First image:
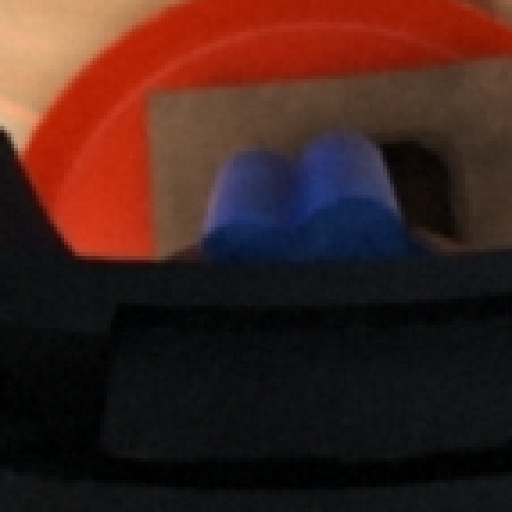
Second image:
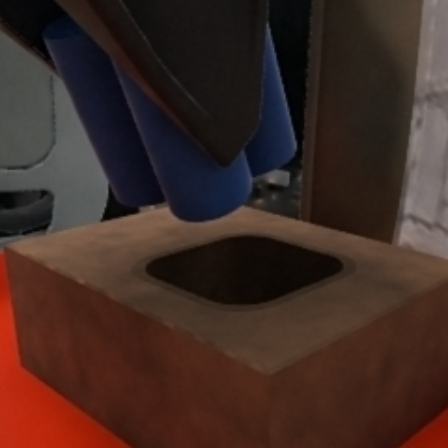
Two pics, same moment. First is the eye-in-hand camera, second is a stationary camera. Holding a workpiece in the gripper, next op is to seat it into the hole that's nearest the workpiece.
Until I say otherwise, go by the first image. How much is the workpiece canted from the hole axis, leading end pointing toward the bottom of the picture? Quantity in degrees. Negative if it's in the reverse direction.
-22

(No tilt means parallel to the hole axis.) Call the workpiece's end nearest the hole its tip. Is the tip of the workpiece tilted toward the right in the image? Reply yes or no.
no

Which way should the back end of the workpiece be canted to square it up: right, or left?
It should be canted left.

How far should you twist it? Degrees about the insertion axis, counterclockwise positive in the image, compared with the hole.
-7

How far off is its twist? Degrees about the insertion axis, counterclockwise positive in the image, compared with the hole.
+7

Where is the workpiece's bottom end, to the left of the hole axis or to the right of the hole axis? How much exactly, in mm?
15 mm left

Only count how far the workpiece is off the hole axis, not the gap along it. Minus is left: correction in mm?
15 mm
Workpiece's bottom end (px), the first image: (309, 217)
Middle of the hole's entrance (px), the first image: (380, 218)
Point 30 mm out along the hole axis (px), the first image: (378, 221)
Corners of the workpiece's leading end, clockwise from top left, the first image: (206, 157), (374, 122), (408, 270), (247, 303)
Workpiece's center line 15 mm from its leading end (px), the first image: (310, 245)
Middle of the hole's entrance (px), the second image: (245, 265)
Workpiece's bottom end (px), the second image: (206, 170)
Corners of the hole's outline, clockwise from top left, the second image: (127, 266), (248, 231), (360, 264), (239, 313)
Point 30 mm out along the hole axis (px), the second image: (242, 132)
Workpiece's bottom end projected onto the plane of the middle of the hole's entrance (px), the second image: (209, 248)
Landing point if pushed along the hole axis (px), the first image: (317, 216)

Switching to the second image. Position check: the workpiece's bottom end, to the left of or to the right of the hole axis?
Left

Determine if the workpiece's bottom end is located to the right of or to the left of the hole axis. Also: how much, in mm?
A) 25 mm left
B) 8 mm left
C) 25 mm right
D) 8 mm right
B

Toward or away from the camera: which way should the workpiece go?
Toward the camera

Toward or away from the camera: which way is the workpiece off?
Away from the camera
